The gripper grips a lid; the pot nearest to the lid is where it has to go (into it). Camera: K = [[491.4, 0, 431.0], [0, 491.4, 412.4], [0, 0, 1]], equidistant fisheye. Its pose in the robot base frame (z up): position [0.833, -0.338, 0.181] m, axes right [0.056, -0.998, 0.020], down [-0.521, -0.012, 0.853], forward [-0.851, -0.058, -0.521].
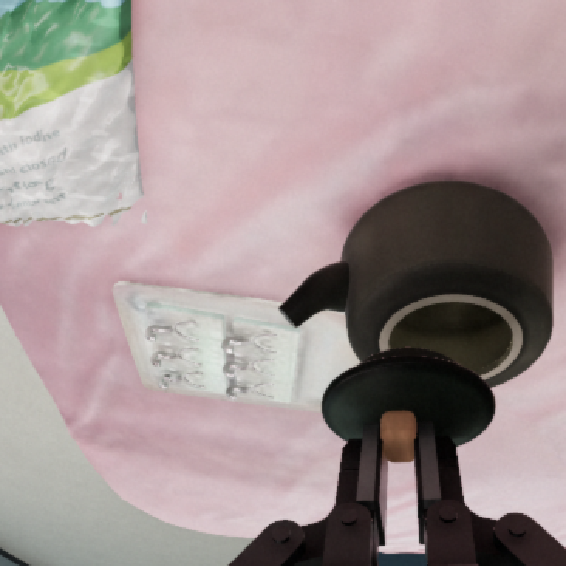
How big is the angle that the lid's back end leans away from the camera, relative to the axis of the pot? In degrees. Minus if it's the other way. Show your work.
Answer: If it were straight, the lid would be seen about 55° from end-on
It's seen about 55° from end-on
Its back end leans 55 - 55 = 0°
Answer: 0
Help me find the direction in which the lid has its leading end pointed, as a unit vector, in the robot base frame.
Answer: [-0.01, 0.01, -1.00]
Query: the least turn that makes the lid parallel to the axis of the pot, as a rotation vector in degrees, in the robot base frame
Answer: [-1, -1, 0]
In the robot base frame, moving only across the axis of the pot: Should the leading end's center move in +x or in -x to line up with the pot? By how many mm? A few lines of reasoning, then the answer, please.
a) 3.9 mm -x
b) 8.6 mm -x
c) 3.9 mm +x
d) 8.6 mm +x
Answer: Move right ≈ 16.7 mm, along [0.07, -1.00, 0.00]
Move away from the camera ≈ 9.8 mm, along [-1.00, -0.07, 0.00]
x: 16.7 × 0.07 + 9.8 × -1.0 = -8.6 mm
Answer: b
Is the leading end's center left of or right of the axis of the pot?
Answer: Left
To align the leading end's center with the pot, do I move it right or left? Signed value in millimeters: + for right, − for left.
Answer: 16.7
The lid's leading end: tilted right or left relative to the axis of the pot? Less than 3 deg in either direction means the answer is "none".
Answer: none
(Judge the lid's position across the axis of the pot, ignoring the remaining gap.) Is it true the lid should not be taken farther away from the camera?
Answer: No
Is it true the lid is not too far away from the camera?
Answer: Yes
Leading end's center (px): (408, 384)
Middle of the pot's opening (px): (451, 345)
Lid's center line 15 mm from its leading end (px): (408, 420)
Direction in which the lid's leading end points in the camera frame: [-0.03, -0.85, 0.53]
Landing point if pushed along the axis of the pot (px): (408, 330)
